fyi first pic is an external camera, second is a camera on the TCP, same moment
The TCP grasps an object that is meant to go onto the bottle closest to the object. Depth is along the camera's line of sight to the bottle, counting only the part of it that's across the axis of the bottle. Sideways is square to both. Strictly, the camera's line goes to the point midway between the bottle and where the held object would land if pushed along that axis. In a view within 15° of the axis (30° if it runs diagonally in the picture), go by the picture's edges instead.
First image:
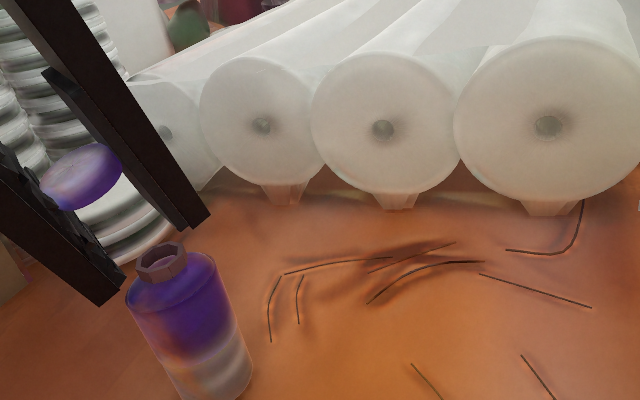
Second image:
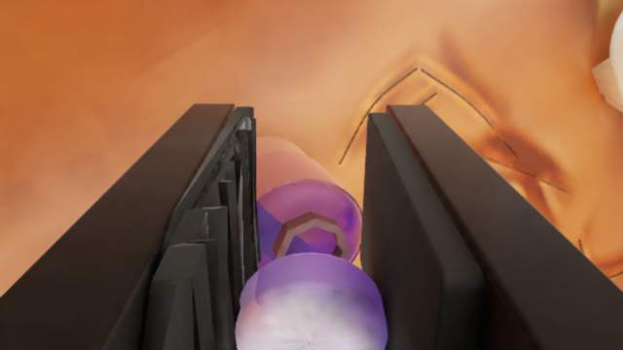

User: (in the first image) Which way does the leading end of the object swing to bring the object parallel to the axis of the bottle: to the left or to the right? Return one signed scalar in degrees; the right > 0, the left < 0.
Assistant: -12

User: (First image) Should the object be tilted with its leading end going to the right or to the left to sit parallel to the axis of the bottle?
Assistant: Left

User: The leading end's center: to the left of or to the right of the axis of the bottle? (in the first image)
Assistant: Left

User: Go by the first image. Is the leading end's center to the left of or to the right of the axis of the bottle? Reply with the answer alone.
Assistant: Left

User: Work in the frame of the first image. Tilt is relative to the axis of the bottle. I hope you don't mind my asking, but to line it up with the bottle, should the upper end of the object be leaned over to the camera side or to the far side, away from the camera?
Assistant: Far side

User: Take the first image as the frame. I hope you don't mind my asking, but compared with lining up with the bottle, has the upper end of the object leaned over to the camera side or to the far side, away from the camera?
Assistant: Camera side
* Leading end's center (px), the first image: (91, 186)
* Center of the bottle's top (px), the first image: (159, 256)
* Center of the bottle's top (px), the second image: (314, 254)
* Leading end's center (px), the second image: (310, 302)
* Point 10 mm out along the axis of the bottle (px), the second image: (329, 280)
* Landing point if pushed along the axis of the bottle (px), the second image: (277, 232)
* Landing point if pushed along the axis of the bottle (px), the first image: (130, 261)
